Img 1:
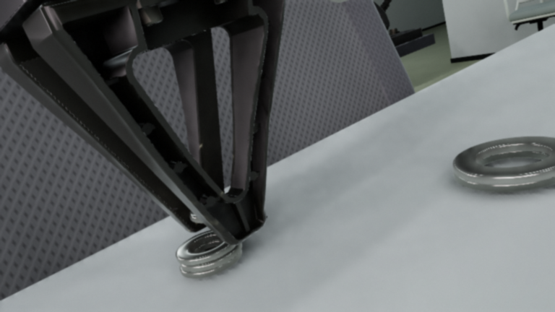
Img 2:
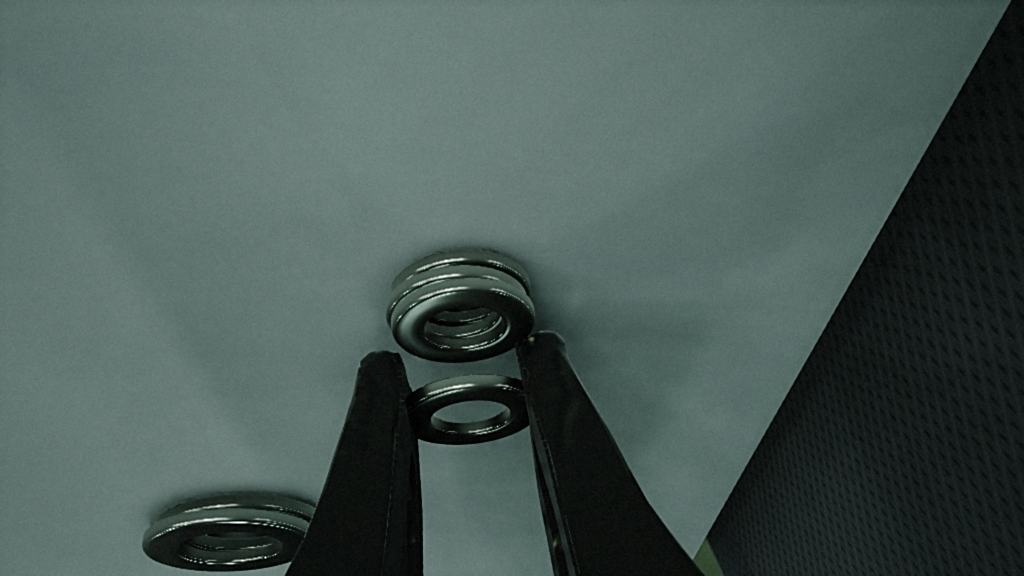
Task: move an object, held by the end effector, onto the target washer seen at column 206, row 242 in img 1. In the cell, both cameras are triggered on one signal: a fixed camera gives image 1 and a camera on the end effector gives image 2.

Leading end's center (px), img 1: (221, 209)
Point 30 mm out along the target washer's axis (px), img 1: (175, 150)
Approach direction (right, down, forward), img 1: [0.26, 0.93, 0.25]
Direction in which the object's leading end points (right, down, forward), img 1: [0.24, 0.94, 0.24]
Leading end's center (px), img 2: (469, 405)
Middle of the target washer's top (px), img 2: (464, 330)
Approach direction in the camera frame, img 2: [-0.11, -0.83, 0.55]
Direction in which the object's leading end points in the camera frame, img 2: [-0.11, -0.84, 0.53]
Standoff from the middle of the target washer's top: 7 mm
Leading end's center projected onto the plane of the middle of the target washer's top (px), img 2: (465, 358)
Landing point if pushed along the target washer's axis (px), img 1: (227, 230)
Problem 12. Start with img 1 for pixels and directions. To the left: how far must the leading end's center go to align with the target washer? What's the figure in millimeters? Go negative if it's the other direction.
+7
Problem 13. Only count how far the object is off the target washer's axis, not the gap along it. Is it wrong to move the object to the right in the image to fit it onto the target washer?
Yes
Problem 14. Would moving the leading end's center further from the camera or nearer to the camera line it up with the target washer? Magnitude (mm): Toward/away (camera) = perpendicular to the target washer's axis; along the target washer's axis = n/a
3 mm nearer
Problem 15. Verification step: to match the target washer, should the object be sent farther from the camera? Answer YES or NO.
NO
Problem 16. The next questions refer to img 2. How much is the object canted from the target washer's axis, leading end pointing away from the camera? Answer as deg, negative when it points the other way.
-1
